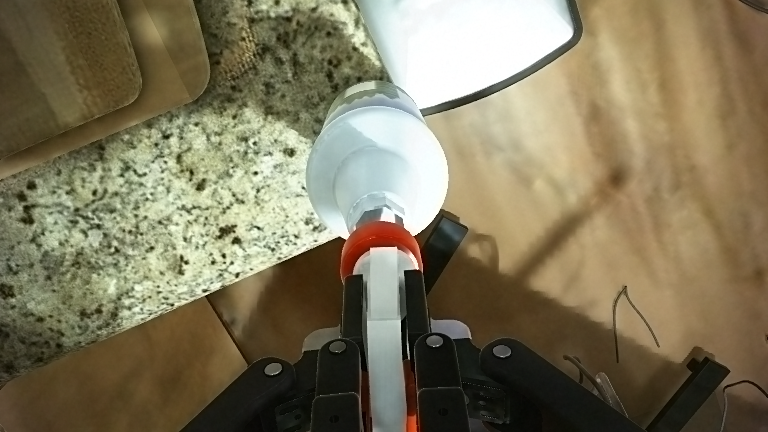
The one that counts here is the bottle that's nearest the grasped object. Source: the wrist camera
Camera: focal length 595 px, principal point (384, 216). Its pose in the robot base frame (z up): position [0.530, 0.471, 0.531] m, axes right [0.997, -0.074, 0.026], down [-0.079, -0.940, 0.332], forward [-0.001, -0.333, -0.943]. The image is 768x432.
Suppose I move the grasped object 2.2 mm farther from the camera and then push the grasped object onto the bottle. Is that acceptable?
No. That move goes the wrong way. Shift the grasped object 2.2 mm closer to the camera. Then slide it straight on.
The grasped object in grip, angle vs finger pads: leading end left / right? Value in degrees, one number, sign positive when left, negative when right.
1
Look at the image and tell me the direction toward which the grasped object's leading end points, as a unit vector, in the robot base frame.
[0.00, 0.01, -1.00]
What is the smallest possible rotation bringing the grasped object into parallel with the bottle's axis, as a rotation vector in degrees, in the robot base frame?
[-1, 0, 0]
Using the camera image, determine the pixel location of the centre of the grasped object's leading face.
(380, 257)
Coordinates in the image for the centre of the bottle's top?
(379, 232)
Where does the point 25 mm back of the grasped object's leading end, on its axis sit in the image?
(382, 284)
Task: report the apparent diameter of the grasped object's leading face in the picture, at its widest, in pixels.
79
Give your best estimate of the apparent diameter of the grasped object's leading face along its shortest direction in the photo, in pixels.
71
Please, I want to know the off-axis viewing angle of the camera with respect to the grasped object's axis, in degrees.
24
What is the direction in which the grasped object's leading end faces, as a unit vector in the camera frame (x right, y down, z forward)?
[-0.03, -0.35, 0.94]
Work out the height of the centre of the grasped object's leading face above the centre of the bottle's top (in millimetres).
23.7
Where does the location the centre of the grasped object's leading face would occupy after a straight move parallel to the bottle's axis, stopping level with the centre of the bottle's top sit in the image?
(379, 237)
